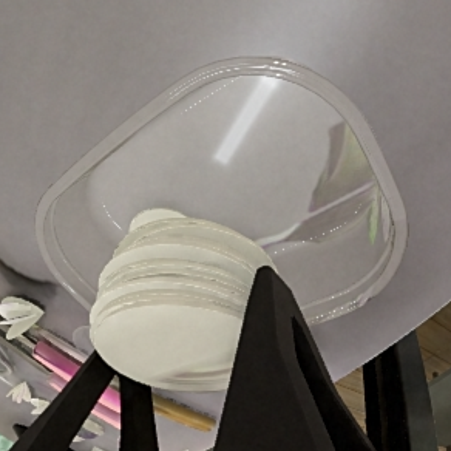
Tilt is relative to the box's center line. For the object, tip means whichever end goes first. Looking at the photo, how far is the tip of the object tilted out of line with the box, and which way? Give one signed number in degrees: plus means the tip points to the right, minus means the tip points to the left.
-10°
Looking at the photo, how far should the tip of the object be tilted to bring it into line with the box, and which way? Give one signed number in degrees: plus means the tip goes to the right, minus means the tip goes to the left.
10°
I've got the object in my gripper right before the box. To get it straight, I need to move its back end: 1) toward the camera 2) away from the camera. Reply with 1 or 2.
1
